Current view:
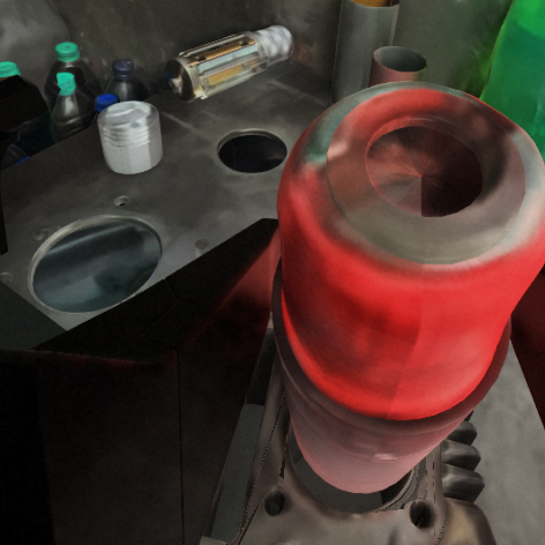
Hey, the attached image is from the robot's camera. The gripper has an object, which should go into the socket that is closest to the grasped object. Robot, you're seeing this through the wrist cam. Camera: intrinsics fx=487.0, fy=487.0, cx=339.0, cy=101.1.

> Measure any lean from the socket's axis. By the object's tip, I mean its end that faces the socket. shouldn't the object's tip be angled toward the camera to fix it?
yes
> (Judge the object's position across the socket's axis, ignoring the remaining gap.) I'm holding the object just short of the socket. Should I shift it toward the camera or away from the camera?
I should shift it away from the camera.
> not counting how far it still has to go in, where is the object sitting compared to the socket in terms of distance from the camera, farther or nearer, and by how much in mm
nearer, 5 mm
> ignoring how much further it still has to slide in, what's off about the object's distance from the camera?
it's too close
